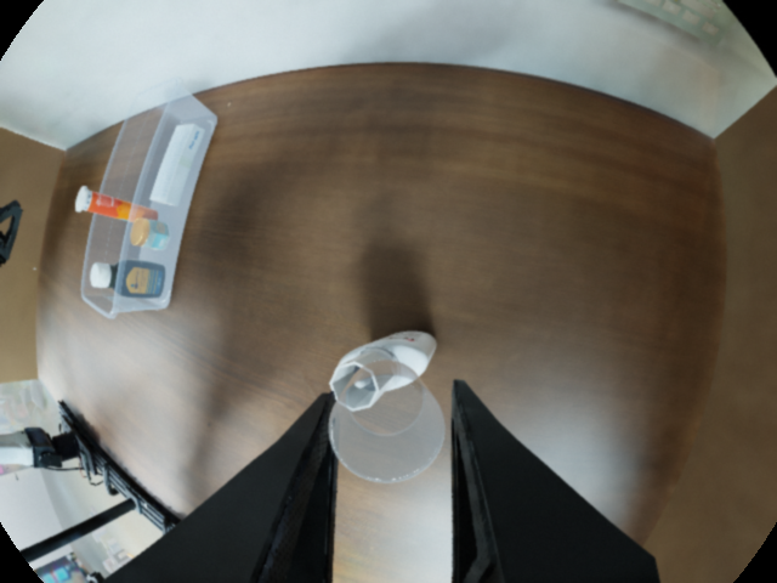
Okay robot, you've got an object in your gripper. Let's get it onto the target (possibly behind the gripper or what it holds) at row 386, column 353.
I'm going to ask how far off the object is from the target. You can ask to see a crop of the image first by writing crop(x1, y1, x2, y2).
crop(250, 270, 540, 560)
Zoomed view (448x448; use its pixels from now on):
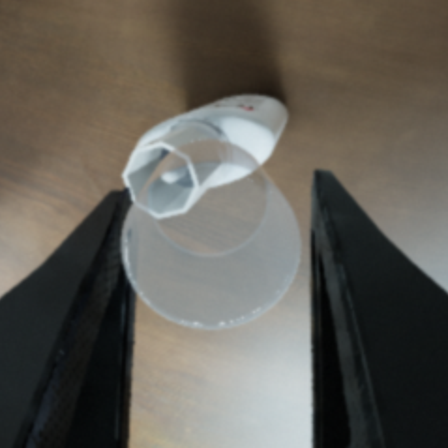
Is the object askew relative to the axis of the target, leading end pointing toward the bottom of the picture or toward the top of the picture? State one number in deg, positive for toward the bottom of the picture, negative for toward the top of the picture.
+6
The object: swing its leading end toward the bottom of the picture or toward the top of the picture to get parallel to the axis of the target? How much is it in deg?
6° up
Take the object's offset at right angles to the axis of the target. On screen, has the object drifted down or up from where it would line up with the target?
Up
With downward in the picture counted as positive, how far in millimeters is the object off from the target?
-3.3 mm
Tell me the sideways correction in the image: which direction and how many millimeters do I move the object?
Left, 22.4 mm
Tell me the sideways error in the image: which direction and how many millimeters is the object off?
Right, 22.4 mm
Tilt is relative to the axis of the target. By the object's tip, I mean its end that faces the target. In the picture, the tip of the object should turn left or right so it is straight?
right
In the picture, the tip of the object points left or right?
left
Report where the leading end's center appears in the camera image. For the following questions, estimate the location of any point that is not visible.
(209, 199)
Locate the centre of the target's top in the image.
(159, 180)
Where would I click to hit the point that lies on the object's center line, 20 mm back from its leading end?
(209, 216)
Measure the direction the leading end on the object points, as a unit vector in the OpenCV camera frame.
[-0.01, 0.15, 0.99]
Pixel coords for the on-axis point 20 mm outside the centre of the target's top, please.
(136, 198)
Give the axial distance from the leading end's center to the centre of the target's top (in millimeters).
25.9
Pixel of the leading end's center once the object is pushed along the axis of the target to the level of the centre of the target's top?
(228, 175)
